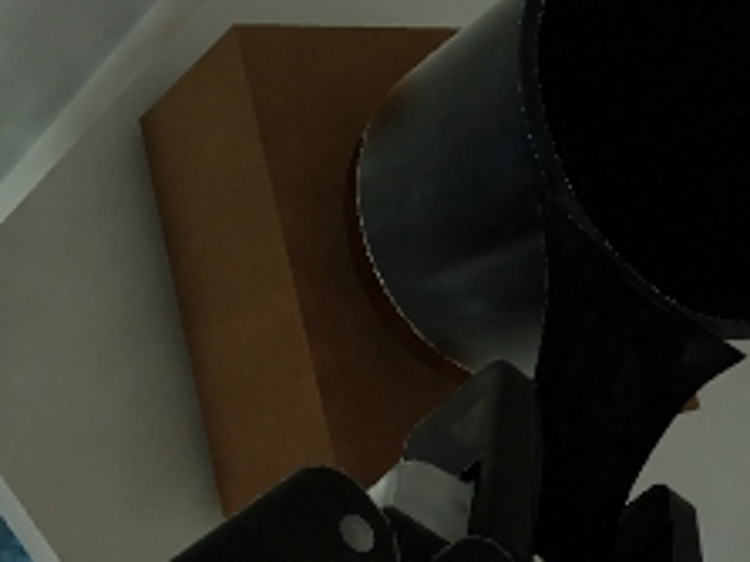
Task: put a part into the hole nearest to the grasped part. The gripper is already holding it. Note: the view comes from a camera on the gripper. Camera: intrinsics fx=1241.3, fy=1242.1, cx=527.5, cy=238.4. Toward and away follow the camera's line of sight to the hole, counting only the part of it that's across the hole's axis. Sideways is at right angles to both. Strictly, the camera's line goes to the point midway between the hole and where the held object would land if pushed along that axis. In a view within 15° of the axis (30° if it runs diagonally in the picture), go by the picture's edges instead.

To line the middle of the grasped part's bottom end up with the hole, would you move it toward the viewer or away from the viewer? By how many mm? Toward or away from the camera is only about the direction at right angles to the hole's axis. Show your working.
Leading end at [500, 219], hole at [485, 233]
Gap along the axis ≈ 25.4 mm
Pushed straight in, it lands at [434, 253]
Its miss has a component of 54.2 px toward the viewer
Scale that way ≈ 3.45 px/mm
Offset = 54.2 / 3.45 = 15.7 mm
Answer: Away, 15.7 mm
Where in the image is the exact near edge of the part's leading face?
[376, 283]
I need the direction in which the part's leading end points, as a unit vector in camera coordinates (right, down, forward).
[-0.59, 0.28, 0.75]
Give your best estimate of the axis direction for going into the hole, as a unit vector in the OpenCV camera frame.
[-0.59, 0.29, 0.75]
